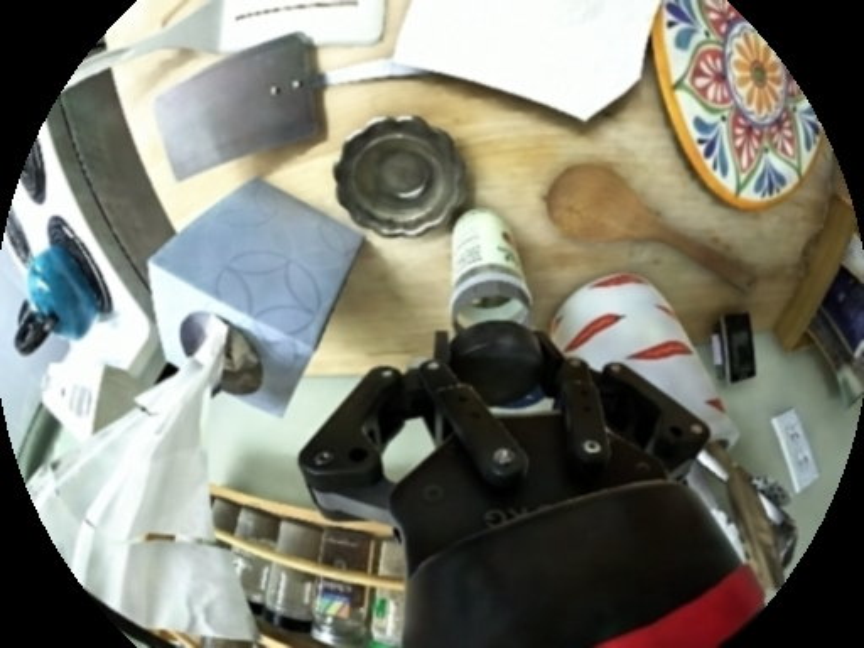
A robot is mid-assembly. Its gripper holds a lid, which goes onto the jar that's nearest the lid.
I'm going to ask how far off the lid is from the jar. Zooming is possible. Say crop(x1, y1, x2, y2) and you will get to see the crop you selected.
crop(420, 240, 600, 420)
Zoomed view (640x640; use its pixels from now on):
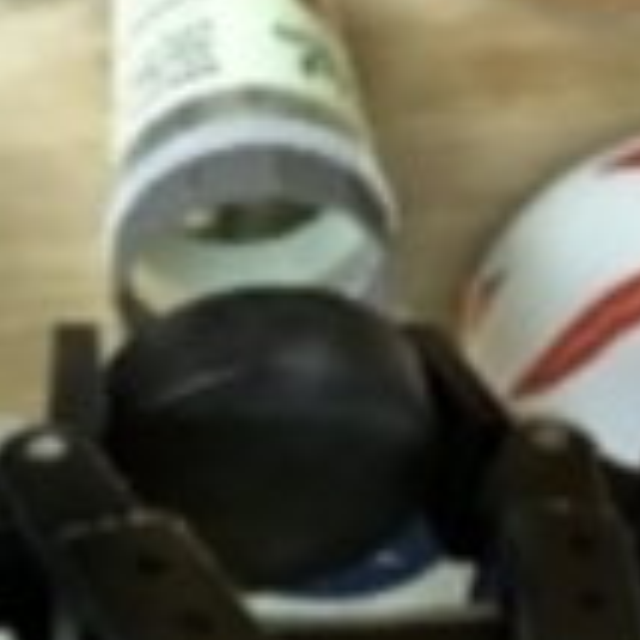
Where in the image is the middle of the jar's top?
[258, 304]
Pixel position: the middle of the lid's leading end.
[255, 417]
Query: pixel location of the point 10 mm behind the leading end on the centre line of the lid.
[264, 466]
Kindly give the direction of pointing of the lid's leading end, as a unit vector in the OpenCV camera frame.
[0.01, -0.64, 0.77]
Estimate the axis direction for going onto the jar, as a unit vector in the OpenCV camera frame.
[0.06, -0.70, 0.71]
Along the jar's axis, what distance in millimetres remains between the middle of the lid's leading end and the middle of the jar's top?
14.8 mm
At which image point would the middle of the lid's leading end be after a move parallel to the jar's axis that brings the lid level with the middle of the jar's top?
[248, 344]
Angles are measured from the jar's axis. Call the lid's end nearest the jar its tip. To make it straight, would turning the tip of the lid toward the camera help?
Yes
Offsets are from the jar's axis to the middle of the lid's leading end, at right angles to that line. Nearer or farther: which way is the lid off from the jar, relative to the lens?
Farther
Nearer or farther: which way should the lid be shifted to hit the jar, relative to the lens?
Nearer
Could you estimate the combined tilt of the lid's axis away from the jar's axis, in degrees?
6°
